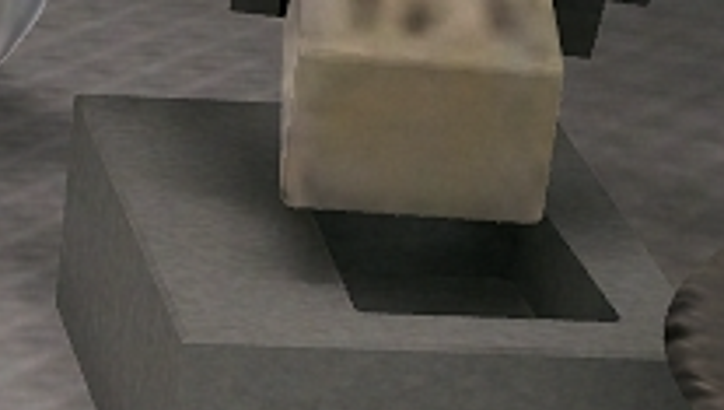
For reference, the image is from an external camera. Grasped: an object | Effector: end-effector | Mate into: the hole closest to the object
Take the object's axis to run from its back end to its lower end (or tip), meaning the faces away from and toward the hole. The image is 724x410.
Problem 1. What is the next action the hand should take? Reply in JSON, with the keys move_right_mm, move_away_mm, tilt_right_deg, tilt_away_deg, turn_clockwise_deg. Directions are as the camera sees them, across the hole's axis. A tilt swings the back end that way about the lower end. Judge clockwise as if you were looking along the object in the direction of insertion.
{"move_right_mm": 6.1, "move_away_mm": -4.1, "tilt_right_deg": -1, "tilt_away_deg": 13, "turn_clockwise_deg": -7}
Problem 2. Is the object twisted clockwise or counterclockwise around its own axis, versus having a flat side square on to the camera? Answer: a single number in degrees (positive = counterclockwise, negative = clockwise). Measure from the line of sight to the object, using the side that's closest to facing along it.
6
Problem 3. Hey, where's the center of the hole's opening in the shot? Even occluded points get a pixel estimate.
(447, 244)
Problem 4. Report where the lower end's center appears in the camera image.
(401, 106)
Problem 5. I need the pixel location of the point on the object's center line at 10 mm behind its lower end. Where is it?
(413, 20)
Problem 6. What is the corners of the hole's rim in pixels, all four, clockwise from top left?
(282, 171), (530, 181), (623, 322), (357, 312)
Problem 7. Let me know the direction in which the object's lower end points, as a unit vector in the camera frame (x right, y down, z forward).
[-0.09, 0.82, 0.57]
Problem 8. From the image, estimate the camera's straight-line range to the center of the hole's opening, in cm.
55.2 cm
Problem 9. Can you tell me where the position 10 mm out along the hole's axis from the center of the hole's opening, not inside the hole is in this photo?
(458, 149)
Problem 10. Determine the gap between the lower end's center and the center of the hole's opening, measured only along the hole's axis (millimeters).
13
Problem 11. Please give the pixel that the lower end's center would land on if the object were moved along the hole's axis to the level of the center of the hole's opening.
(388, 225)
